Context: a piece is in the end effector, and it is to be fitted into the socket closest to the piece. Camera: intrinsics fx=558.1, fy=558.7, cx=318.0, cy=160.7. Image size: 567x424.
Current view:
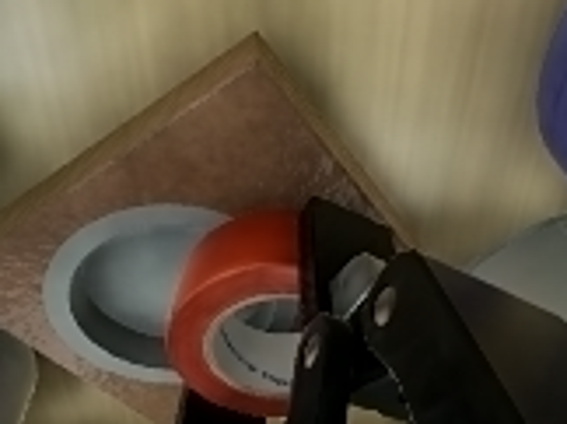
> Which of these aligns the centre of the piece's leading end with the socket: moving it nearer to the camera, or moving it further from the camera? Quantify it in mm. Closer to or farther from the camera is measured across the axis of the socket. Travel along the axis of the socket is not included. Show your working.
Leading end at (283,290), socket at (175,304)
Gap along the axis ≈ 4.8 mm
Pushed straight in, it lands at (282,277)
Its miss has a component of 27.5 px nearer to the camera
Scale that way ≈ 2.69 px/mm
Offset = 27.5 / 2.69 = 10.2 mm
Answer: further, 10.2 mm
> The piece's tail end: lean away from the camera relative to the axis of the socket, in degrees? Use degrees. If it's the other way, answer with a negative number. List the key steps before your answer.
Leading end at (283,290)
10 mm back along its center line: (283,320)
If it were straight, that would be at (285,320)
The difference has a component of 0.0 px nearer to the camera
At about 2.85 px/mm, that's 0.0 / 2.85 = 0.0 mm
Its tail end leans asin(0.0 / 10) = 0° that way
Answer: 0
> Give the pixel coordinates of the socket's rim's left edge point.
(68,304)
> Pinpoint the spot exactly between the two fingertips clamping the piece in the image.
(281,290)
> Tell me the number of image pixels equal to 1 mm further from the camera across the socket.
2.6
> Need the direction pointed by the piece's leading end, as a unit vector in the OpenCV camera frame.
[-0.03, -0.53, 0.85]
